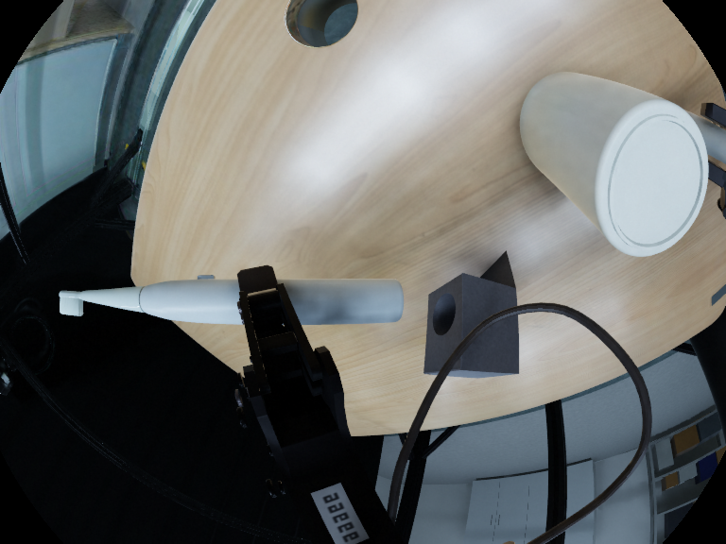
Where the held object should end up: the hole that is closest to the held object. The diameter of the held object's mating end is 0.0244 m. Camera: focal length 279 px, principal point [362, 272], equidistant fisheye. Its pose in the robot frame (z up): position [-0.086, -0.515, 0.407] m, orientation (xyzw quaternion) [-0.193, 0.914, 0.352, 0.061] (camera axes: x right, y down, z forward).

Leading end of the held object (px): [397, 300]
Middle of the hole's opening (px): [443, 314]
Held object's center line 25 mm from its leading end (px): [352, 301]
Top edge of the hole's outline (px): [447, 293]
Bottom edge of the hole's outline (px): [438, 335]
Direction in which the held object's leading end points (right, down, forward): [0.98, 0.00, 0.22]
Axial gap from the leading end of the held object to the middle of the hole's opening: 33.0 mm
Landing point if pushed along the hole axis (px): [447, 310]
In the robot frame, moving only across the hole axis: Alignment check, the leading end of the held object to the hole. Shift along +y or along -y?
+y
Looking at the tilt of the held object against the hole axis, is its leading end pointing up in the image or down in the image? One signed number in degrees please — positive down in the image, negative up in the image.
-13.1
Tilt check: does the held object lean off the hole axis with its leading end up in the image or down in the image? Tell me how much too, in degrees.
13.1 degrees up
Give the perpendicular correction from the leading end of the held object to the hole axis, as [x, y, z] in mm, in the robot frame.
[0.1, 4.1, -0.5]
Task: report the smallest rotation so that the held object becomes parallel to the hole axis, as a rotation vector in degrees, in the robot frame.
[2, 10, -9]
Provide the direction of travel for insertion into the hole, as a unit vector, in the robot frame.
[-0.97, 0.00, -0.25]
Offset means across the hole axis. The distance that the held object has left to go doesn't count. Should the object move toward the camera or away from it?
away
